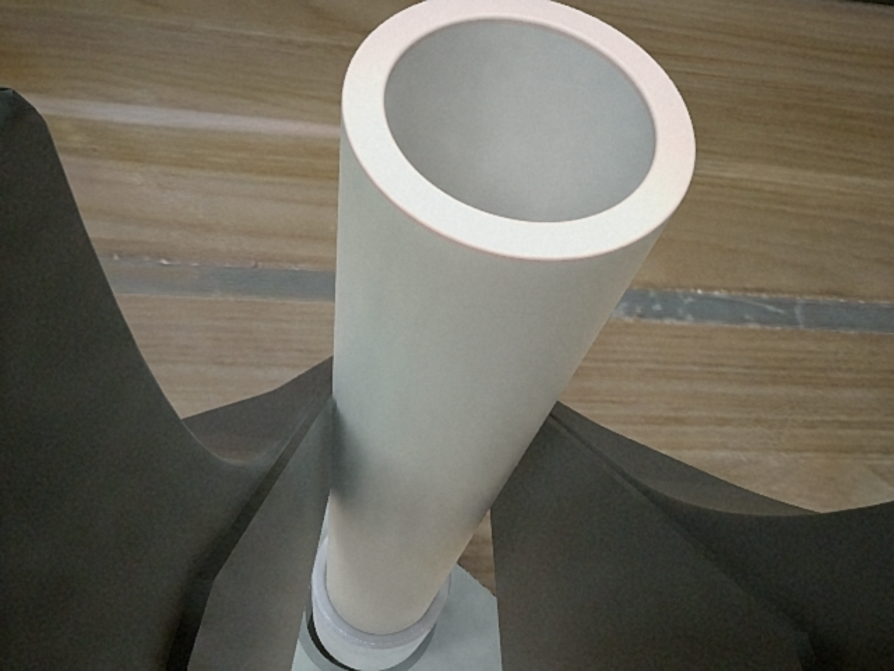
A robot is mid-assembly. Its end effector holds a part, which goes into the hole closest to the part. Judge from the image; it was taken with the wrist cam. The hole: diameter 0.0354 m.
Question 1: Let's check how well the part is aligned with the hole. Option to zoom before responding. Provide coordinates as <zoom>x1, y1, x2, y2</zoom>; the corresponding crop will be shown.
<zoom>230, 351, 550, 671</zoom>
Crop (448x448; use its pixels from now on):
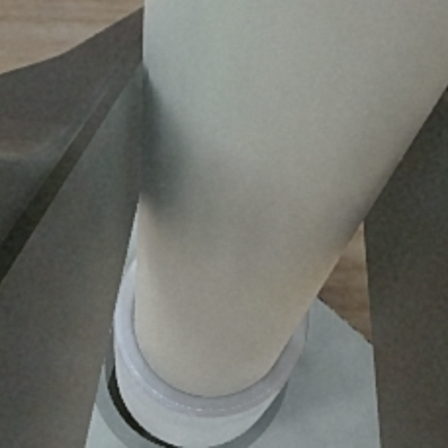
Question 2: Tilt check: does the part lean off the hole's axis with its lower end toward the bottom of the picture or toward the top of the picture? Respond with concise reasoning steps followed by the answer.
Lower end at [198, 360]
50 mm back along its center line: [215, 303]
If it were straight, that would be at [216, 292]
The difference has a component of 11.5 px toward the bottom of the picture
At about 6.0 px/mm, that's 11.5 / 6.0 = 1.9 mm
Its top leans asin(1.9 / 50) = 2° that way, so its lower end points toward the top of the picture
Final answer: Up
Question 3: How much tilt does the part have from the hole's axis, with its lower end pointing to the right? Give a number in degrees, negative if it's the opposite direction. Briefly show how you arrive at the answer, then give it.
Lower end at [198, 360]
50 mm back along its center line: [215, 303]
If it were straight, that would be at [216, 292]
The difference has a component of 0.7 px to the left
At about 5.97 px/mm, that's 0.7 / 5.97 = 0.1 mm
Its top leans asin(0.1 / 50) = 0° that way
Final answer: 0
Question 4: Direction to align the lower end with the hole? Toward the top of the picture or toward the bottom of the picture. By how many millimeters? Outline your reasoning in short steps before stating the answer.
Lower end at [198, 360], hole at [191, 359]
Gap along the axis ≈ 2.0 mm
Pushed straight in, it lands at [197, 363]
Its miss has a component of 3.8 px toward the bottom of the picture
Scale that way ≈ 4.98 px/mm
Offset = 3.8 / 4.98 = 0.8 mm
Final answer: Up, 0.8 mm
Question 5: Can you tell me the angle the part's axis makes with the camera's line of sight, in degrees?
11°
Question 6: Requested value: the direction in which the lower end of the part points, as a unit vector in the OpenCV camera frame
[-0.14, 0.49, 0.86]
